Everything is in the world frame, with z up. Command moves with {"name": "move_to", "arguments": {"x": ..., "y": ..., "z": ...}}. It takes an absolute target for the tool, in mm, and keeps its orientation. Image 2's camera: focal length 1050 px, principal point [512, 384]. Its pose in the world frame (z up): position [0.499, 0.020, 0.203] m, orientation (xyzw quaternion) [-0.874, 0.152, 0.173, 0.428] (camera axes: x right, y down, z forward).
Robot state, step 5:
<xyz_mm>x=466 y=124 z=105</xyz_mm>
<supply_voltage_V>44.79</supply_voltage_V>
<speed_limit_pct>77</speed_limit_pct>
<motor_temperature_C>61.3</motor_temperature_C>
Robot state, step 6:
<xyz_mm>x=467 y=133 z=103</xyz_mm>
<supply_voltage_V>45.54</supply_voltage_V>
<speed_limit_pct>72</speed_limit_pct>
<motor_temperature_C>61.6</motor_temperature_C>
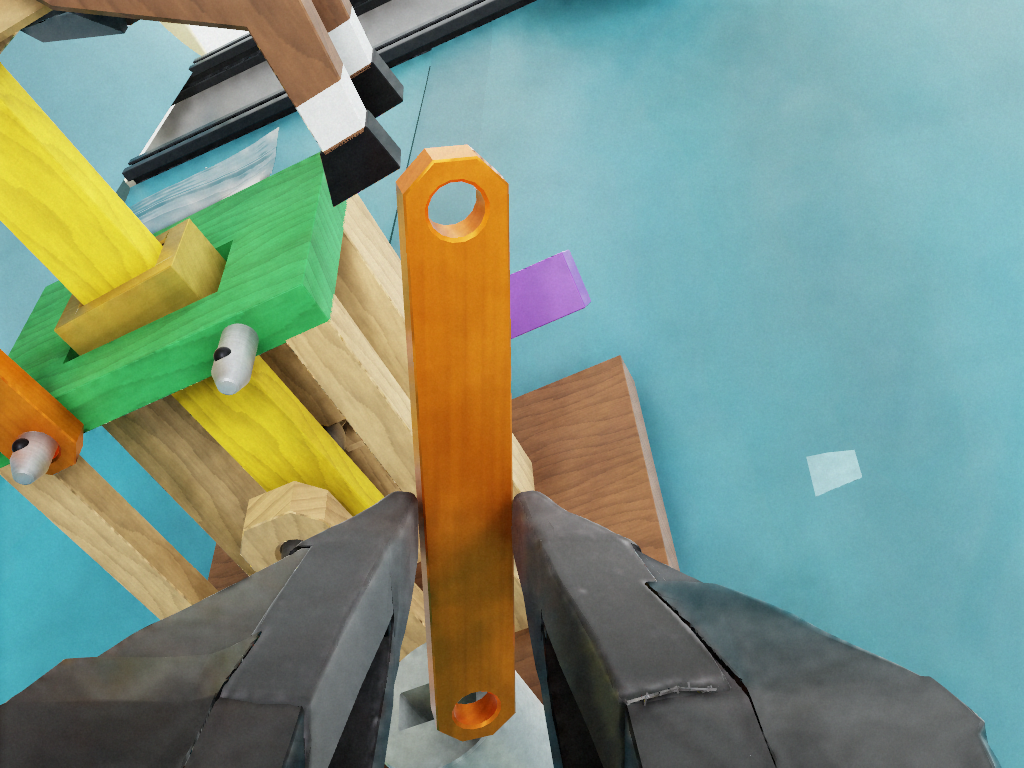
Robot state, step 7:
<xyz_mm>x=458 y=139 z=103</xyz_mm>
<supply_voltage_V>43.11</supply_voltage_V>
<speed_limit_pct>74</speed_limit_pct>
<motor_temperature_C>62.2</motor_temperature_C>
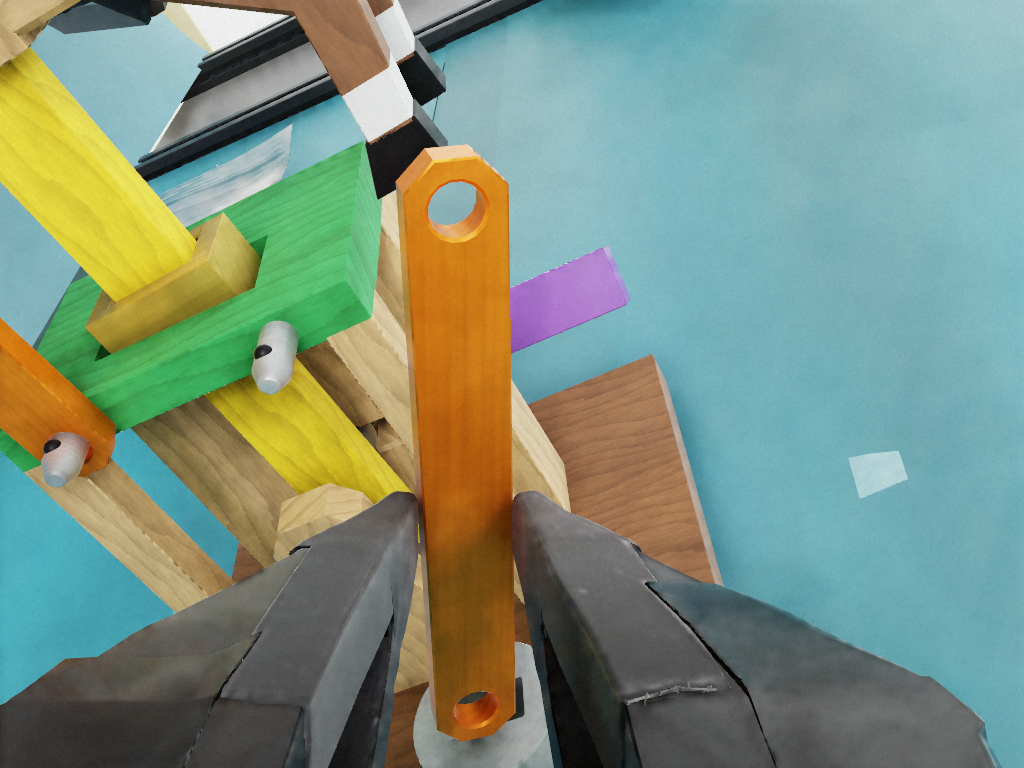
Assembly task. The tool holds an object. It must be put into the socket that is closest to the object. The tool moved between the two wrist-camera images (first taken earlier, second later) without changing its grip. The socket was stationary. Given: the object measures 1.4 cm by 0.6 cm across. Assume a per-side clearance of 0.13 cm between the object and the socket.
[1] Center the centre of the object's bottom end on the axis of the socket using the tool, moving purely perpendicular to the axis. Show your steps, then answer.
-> Now at x=458 y=139 z=103
Move by x=1 y=6 z=0
x: 458 + 1 = 459
y: 139 + 6 = 145
z: 103 + 0 = 103
Answer: {"name": "move_to", "arguments": {"x": 459, "y": 145, "z": 103}}
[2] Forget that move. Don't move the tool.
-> {"name": "move_to", "arguments": {"x": 458, "y": 139, "z": 103}}
